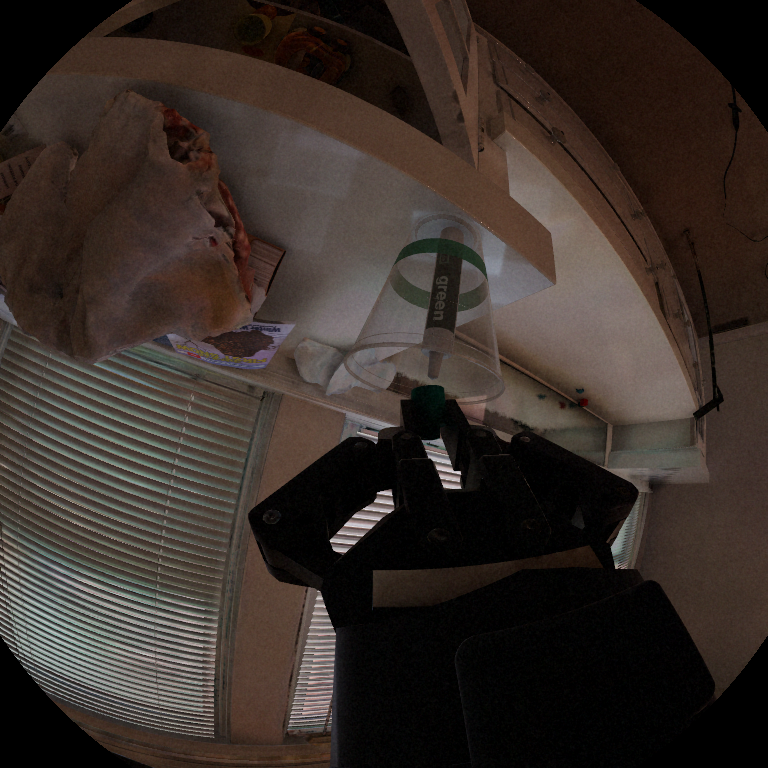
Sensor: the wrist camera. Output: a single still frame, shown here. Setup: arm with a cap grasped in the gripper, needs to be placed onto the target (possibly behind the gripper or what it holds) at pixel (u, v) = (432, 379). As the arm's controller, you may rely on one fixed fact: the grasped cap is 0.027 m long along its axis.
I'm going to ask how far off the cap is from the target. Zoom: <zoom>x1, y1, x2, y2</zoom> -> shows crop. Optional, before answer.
<zoom>380, 350, 480, 450</zoom>
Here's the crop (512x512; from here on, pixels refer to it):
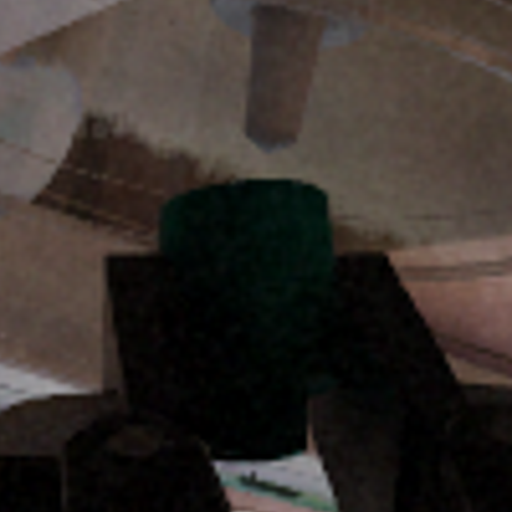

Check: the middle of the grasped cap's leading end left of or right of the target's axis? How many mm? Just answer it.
left, 2 mm

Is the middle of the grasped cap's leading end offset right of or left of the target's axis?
left

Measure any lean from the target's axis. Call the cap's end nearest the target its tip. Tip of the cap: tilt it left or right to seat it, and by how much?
Right by 13°

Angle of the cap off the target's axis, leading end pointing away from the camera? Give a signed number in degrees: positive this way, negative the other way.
1

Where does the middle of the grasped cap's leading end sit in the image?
(241, 201)

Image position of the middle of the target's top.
(268, 149)

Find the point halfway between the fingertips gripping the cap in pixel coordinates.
(240, 337)

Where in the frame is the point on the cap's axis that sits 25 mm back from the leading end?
(254, 435)

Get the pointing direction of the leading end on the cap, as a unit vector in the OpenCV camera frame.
[-0.02, -0.95, 0.31]

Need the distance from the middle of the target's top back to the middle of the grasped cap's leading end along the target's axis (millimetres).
6 mm

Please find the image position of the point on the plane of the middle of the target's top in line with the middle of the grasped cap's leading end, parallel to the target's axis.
(251, 145)

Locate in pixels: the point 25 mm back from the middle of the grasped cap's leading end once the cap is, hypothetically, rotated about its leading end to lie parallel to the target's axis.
(200, 432)

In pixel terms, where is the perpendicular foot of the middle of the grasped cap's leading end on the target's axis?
(259, 204)

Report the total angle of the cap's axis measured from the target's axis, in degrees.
13 degrees
